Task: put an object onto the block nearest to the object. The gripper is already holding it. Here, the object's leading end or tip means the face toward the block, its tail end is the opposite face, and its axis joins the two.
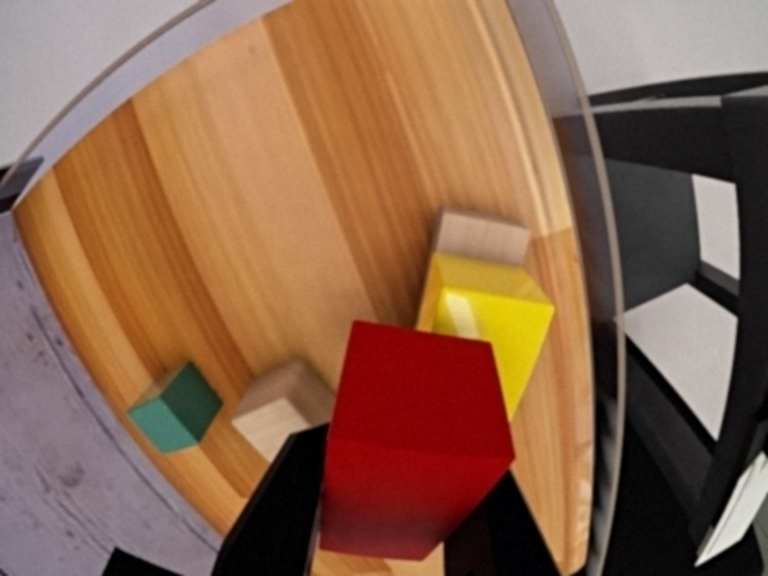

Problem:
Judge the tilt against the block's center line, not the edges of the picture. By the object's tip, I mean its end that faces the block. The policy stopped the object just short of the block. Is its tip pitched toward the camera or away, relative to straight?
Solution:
Its tip is pitched toward the camera.
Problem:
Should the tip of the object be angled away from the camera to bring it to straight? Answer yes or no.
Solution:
yes
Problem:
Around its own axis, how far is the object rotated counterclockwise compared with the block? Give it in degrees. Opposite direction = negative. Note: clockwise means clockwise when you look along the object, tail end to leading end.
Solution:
-1
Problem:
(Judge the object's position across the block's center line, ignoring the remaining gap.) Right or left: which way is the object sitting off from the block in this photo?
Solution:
left
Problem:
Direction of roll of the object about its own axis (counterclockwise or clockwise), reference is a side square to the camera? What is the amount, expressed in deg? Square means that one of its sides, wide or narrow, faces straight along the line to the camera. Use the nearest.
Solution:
clockwise, 9°
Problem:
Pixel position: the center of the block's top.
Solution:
(469, 399)
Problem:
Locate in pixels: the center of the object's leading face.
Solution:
(397, 419)
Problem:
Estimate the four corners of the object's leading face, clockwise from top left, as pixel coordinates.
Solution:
(352, 318), (493, 342), (425, 478), (332, 466)
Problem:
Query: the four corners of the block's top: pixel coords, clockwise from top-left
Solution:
(440, 286), (558, 306), (487, 475), (395, 467)
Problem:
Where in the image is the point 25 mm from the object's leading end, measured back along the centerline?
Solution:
(392, 508)
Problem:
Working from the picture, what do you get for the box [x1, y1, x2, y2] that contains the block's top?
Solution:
[395, 286, 558, 475]
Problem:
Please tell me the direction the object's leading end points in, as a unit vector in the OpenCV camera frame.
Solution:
[0.07, -0.54, 0.84]
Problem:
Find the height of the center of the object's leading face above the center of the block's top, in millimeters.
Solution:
8 mm
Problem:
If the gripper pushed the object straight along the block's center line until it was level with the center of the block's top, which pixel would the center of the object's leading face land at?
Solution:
(397, 400)
